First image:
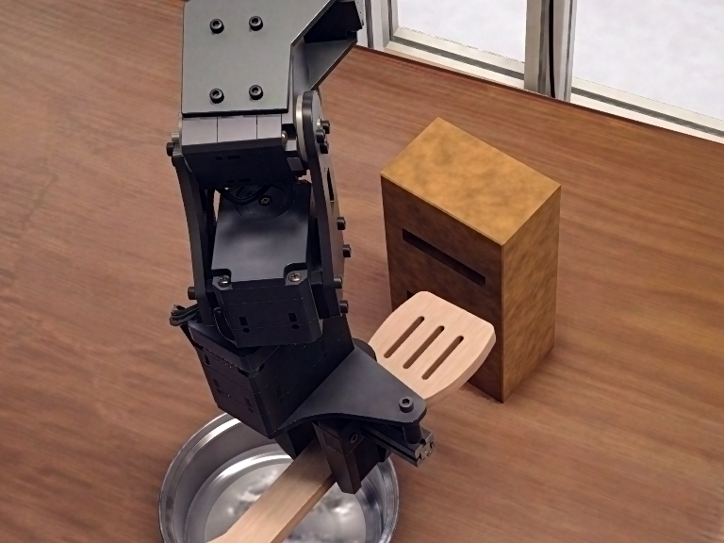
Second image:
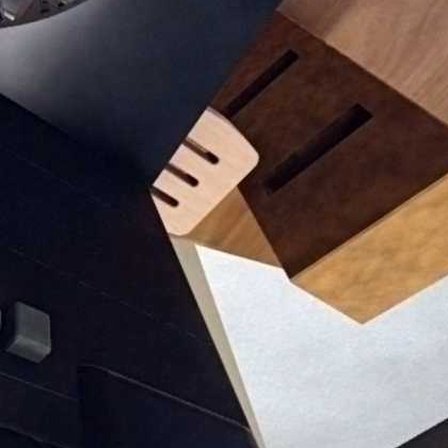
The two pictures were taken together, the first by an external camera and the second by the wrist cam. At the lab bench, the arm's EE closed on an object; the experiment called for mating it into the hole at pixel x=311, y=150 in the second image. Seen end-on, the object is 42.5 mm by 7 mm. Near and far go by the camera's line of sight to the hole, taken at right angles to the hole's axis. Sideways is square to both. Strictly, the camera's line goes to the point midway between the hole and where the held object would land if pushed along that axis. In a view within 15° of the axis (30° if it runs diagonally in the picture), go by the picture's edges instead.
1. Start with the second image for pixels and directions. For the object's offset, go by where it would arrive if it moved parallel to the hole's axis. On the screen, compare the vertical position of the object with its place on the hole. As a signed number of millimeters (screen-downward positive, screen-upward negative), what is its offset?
+30.3 mm
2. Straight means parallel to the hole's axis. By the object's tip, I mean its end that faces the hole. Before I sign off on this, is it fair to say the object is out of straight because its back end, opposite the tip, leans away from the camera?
Yes
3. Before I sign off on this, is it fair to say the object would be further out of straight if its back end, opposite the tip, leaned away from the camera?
Yes
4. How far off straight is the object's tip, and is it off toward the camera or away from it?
2°, toward the camera
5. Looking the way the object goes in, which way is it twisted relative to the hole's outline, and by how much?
Counterclockwise, 7°
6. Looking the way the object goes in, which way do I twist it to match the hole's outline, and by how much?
Clockwise, 7°
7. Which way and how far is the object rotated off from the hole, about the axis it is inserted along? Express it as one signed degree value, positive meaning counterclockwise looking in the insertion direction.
+7°
